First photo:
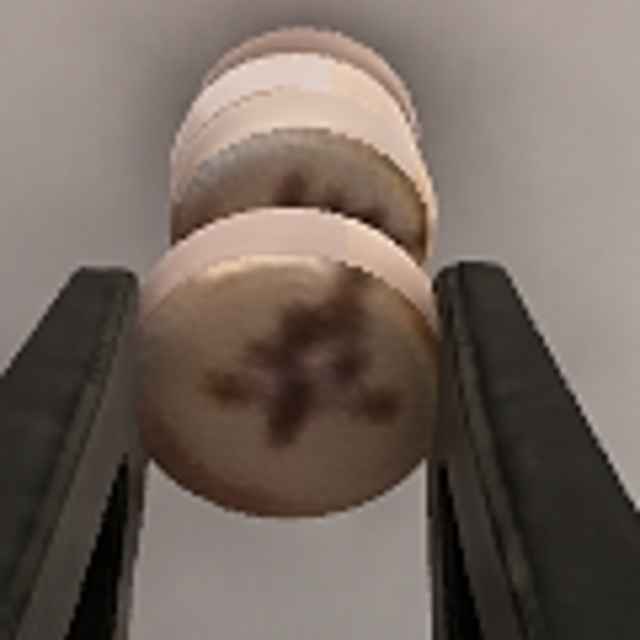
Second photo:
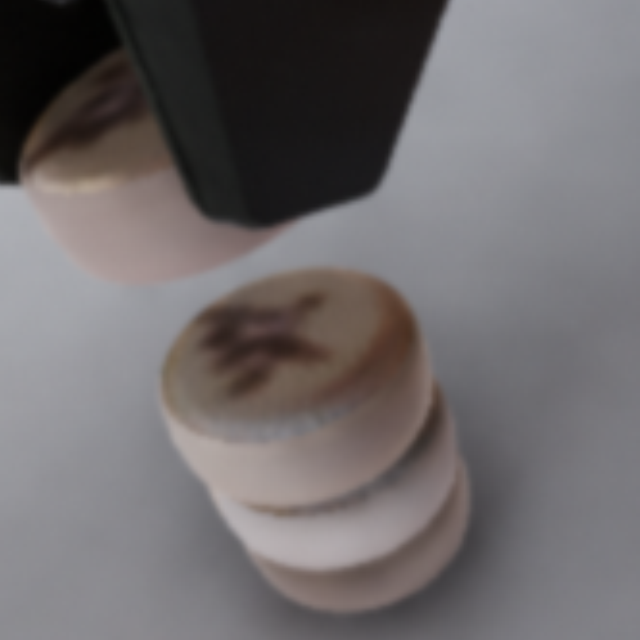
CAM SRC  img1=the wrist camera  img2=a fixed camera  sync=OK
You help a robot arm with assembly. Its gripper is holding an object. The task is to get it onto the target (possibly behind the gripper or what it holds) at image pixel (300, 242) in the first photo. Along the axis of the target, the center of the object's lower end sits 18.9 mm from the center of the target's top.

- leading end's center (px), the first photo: [288, 340]
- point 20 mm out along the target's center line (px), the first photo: [295, 361]
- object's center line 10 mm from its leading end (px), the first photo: [285, 398]
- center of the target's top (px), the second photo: [281, 340]
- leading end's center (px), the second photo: [213, 180]
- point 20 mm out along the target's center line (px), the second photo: [216, 159]
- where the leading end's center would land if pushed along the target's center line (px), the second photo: [275, 353]
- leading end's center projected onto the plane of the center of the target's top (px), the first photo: [294, 228]
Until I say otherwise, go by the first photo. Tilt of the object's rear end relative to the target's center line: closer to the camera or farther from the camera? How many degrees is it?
closer, 8 deg
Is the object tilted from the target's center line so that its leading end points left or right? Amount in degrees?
0 deg
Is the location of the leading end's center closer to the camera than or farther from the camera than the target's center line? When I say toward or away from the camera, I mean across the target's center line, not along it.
closer
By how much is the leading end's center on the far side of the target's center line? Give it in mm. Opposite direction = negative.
-1.5
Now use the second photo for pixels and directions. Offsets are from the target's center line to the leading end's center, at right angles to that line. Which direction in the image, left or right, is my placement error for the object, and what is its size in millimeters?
Left, 0.9 mm
